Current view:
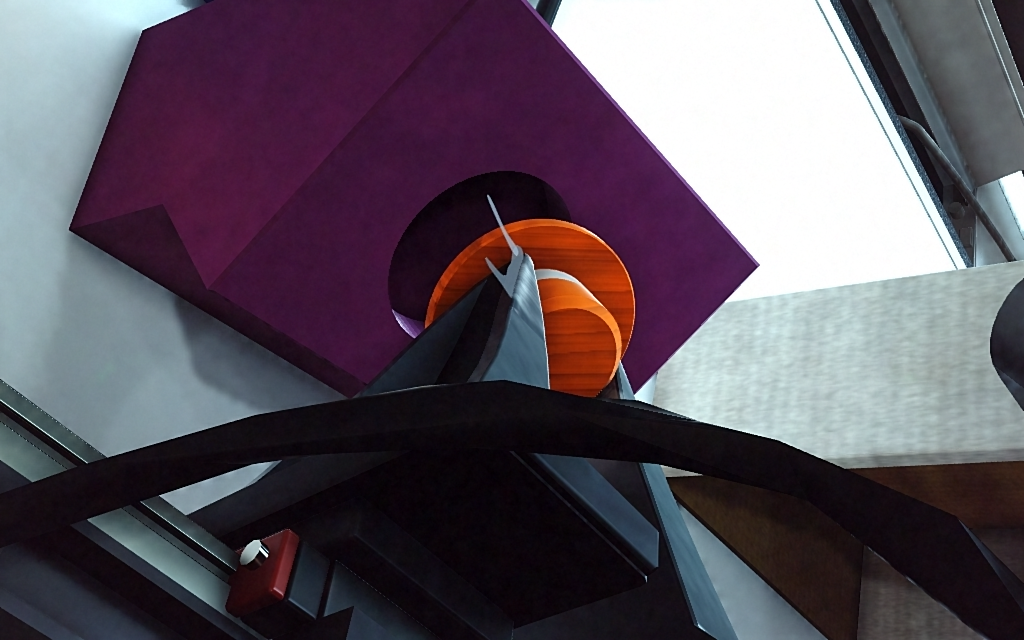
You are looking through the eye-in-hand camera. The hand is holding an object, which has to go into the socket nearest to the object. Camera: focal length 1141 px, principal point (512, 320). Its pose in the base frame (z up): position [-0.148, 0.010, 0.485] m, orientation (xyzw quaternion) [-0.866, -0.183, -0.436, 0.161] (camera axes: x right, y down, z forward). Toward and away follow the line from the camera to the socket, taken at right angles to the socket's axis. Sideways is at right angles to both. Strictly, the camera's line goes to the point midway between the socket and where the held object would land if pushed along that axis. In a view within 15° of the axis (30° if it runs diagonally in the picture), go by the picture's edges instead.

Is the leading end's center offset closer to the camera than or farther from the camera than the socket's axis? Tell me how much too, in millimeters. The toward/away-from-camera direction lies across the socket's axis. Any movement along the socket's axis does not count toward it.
closer, 0.8 mm
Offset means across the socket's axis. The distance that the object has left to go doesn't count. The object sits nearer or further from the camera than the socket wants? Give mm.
Nearer, 0.8 mm.
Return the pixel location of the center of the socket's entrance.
(483, 264)
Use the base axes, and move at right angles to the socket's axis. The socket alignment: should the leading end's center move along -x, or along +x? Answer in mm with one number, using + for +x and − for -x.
+0.8
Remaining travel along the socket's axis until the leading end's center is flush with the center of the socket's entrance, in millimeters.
19.1 mm
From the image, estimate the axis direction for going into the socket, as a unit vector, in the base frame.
[0.00, 0.70, -0.71]
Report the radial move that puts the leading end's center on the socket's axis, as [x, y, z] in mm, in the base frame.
[0.8, 0.3, 0.3]
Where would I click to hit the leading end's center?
(529, 320)
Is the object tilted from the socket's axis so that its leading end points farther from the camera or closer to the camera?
farther
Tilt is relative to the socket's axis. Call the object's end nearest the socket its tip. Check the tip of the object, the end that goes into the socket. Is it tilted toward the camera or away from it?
Away from it
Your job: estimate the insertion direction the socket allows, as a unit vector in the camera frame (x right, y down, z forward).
[-0.46, -0.53, 0.71]
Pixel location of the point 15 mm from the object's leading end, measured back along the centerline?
(560, 358)
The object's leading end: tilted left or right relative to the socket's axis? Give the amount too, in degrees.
right, 1 degree
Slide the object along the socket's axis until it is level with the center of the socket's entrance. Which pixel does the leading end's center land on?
(479, 263)
